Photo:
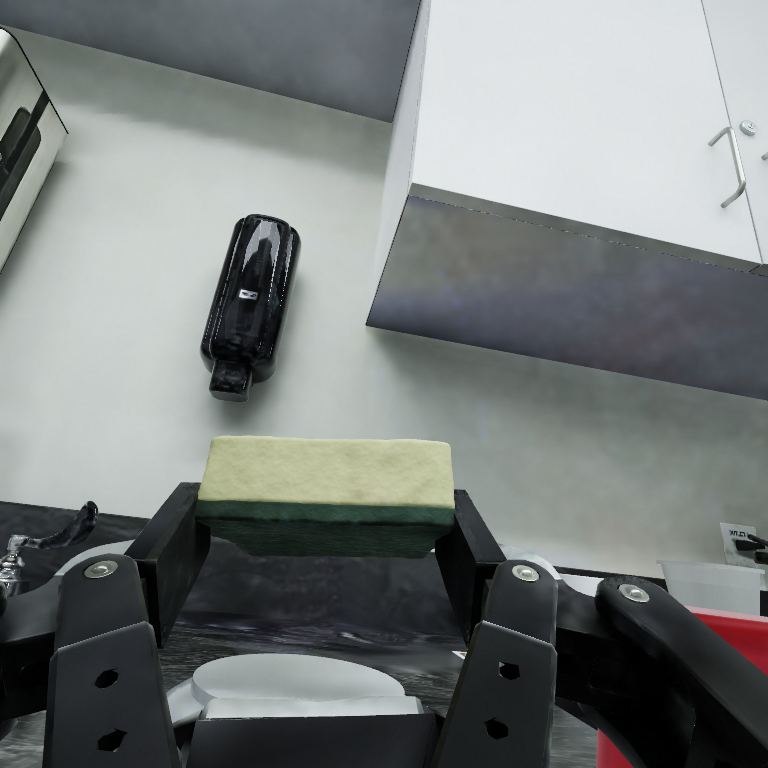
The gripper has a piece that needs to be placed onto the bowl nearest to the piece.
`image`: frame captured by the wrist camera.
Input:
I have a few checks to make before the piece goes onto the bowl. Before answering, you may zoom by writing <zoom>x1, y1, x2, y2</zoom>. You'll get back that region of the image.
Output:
<zoom>100, 308, 560, 768</zoom>
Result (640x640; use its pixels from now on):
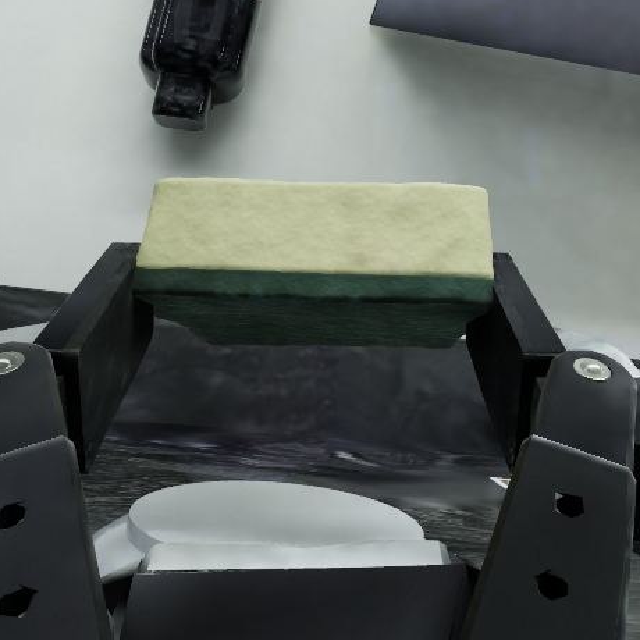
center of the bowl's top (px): (281, 515)
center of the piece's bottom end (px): (318, 332)
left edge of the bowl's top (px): (132, 501)
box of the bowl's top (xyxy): [128, 480, 423, 567]
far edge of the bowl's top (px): (286, 482)
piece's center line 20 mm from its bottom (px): (325, 247)
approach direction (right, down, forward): [-0.11, 0.93, -0.35]
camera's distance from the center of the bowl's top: 16.5 cm
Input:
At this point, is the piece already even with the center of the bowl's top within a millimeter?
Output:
no
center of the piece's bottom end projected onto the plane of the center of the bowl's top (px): (292, 522)
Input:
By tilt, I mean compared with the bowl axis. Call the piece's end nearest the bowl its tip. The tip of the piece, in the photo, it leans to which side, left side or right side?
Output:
right
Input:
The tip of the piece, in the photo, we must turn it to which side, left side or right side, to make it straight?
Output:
left
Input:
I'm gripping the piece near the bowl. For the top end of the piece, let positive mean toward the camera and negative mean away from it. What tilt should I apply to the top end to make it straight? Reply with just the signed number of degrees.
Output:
7
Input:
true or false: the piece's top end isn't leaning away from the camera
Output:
false
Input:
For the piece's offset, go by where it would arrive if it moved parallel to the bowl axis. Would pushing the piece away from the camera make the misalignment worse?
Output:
No
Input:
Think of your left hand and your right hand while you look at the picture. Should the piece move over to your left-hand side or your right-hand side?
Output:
It should move over to the left-hand side.
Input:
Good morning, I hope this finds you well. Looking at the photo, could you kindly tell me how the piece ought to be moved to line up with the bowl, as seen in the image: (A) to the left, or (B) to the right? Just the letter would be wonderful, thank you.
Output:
A
